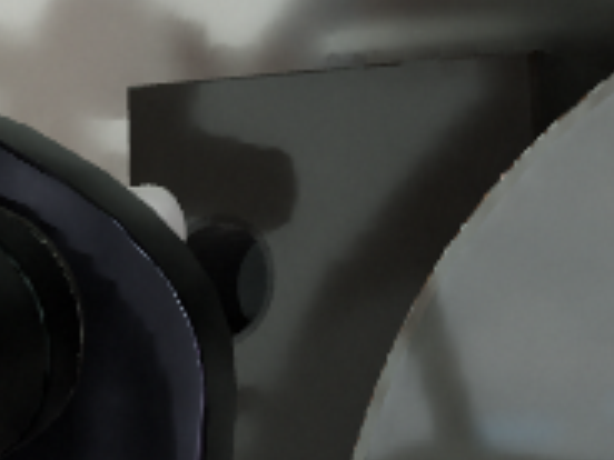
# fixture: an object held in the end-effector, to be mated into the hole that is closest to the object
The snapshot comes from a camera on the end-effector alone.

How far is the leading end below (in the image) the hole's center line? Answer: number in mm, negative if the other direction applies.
-3.6
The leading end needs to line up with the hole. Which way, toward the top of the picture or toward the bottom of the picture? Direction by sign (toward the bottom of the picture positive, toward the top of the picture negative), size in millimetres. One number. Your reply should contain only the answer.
3.6
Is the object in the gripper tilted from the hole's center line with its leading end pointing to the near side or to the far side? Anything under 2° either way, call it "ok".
Near side
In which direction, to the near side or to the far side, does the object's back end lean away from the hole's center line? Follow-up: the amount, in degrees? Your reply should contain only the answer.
Far side, 8°
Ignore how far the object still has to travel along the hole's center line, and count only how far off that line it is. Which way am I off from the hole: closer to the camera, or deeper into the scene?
Closer to the camera.
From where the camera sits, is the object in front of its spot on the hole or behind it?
in front
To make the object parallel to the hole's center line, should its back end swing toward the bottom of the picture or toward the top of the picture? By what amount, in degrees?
Up, 7°
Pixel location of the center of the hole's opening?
(218, 282)
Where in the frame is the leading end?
(149, 234)
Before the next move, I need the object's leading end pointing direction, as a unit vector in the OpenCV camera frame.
[0.59, 0.09, 0.80]
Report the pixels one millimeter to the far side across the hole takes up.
9.5
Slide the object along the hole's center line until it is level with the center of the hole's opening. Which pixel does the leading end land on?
(307, 248)
